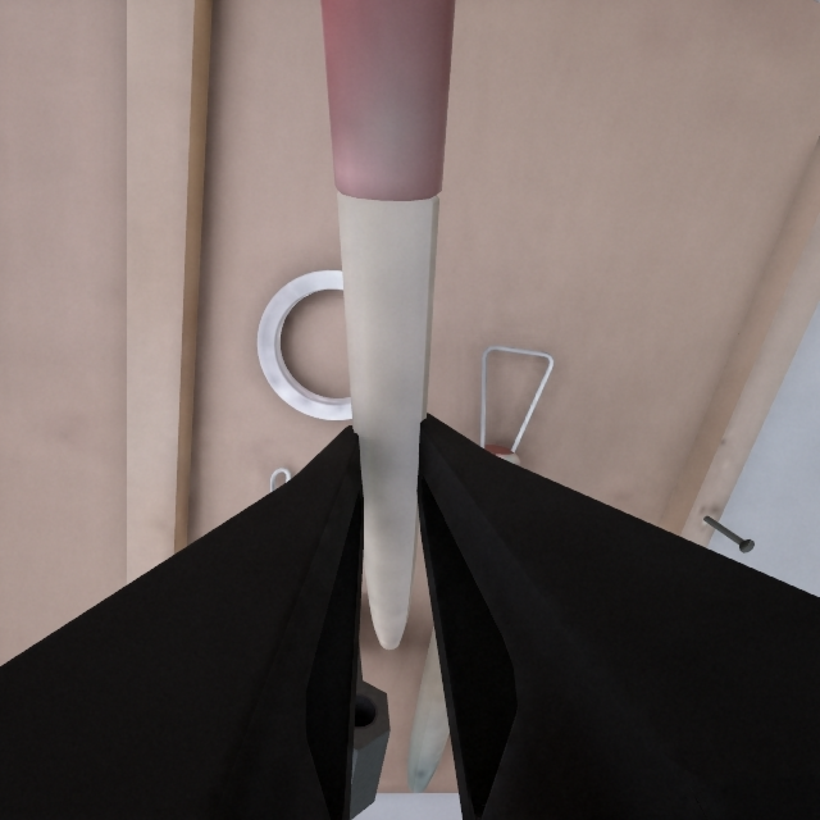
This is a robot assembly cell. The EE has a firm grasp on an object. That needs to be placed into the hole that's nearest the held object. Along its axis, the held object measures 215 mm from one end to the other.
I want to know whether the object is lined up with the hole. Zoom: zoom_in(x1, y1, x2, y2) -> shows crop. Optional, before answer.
zoom_in(240, 470, 500, 730)
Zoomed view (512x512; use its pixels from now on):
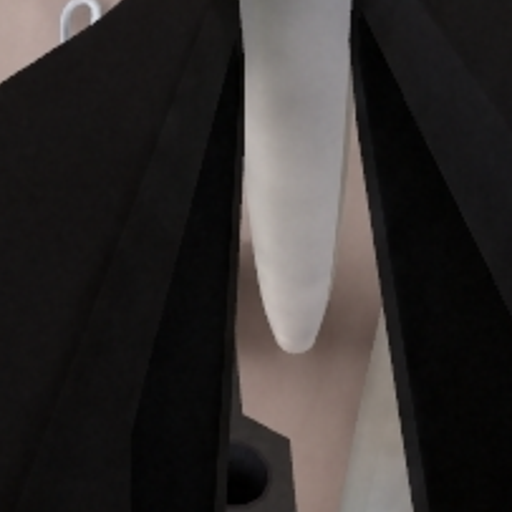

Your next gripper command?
Tilt the object's back end 6° to the right and 23° away from the viewer, pivoting on its leading end. Shift the object 7 mm to the left and 1 mm toward the viewer. Then push it straight in.

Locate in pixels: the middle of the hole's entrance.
(231, 473)

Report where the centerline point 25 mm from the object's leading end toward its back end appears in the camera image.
(294, 277)

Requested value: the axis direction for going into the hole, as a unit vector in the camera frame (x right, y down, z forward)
[-0.18, 0.95, 0.28]

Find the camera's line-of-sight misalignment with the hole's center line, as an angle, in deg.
37

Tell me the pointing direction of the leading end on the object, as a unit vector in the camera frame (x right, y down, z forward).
[-0.03, 0.78, 0.63]

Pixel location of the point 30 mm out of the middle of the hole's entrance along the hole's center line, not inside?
(253, 356)

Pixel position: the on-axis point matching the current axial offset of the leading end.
(258, 334)

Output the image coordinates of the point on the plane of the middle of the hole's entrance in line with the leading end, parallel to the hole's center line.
(267, 476)

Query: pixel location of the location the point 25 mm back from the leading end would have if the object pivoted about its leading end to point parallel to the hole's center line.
(318, 229)

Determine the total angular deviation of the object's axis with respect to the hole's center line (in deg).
24
